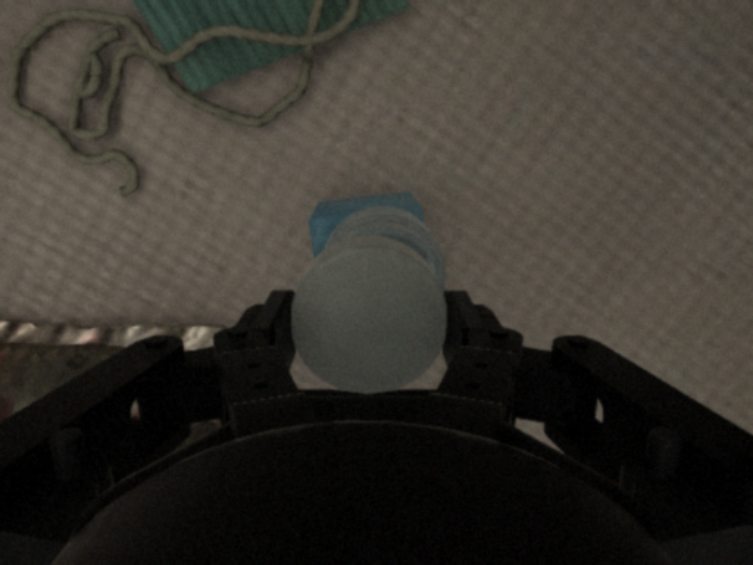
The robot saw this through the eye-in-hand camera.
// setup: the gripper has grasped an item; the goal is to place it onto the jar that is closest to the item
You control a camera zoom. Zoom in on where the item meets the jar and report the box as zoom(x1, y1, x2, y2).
zoom(250, 160, 510, 420)
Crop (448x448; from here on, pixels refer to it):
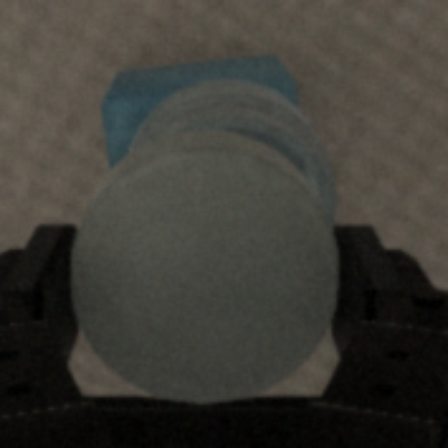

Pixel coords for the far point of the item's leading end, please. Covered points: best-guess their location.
(213, 364)

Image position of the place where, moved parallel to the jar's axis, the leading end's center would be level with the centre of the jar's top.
(204, 232)

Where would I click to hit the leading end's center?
(204, 251)

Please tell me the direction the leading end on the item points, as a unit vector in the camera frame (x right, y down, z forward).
[-0.02, -0.28, 0.96]

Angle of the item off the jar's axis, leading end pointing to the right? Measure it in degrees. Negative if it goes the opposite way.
0

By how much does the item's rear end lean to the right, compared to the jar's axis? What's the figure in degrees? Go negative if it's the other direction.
0

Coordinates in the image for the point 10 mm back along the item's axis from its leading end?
(204, 267)

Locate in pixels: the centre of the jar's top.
(230, 222)

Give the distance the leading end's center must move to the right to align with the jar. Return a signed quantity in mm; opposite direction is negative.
5.9

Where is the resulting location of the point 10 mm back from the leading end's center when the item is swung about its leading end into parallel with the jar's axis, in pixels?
(205, 267)

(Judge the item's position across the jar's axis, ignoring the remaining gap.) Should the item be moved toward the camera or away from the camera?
toward the camera

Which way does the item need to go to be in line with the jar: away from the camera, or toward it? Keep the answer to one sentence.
It needs to go toward the camera.

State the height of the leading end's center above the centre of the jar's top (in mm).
12.3

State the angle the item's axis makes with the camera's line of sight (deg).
19
